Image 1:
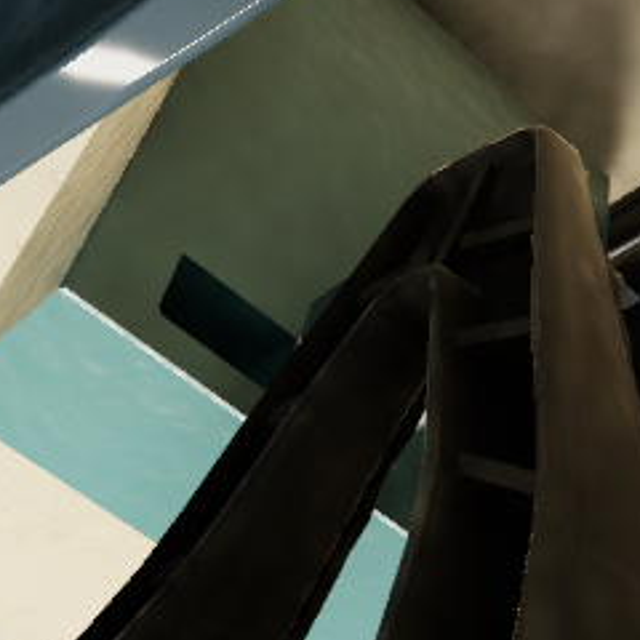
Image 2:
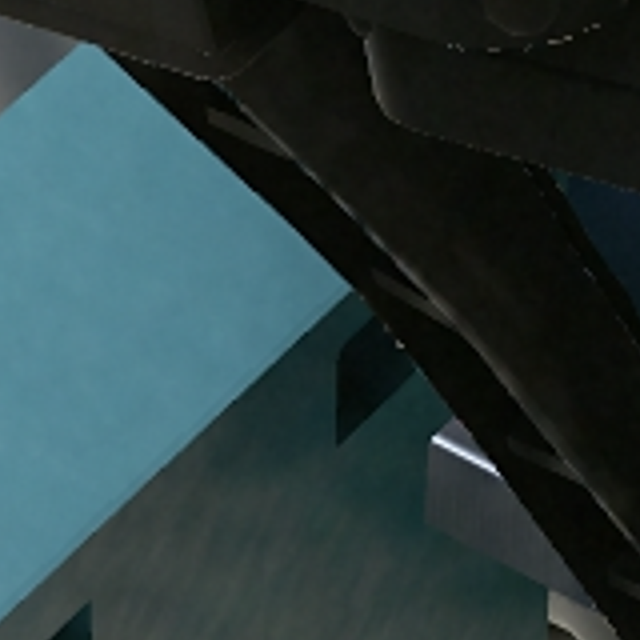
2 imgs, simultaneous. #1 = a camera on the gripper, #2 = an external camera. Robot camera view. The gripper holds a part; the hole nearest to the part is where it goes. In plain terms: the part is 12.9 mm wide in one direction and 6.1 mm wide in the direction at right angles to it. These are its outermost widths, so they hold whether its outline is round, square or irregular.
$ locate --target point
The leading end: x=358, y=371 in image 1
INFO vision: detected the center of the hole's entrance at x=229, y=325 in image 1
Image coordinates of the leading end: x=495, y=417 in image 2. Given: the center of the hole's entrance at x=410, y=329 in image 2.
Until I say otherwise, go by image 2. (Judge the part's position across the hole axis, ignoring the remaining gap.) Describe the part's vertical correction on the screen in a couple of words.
Move it up
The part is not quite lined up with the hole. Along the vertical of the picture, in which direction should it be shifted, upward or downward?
Upward
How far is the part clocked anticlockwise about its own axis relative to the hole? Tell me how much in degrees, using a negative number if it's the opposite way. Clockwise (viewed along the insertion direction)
-1
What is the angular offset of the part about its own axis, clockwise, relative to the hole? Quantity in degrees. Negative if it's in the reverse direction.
1
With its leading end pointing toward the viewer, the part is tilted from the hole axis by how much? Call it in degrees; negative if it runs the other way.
0
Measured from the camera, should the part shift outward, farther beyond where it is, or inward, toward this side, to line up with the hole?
Outward
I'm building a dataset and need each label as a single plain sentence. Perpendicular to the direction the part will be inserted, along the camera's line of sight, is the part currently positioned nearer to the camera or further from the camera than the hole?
It is positioned nearer to the camera.
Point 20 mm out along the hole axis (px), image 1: x=371, y=226
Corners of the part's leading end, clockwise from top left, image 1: x=311, y=302, x=417, y=386, x=405, y=441, x=294, y=354
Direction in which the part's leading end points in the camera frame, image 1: [-0.66, 0.52, 0.54]
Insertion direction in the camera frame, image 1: [-0.65, 0.52, 0.55]
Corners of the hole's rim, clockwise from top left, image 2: x=337, y=350, x=485, y=209, x=482, y=308, x=335, y=449
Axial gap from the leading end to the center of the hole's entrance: 11 mm
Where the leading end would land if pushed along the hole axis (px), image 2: x=329, y=335
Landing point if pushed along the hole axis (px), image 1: x=279, y=418
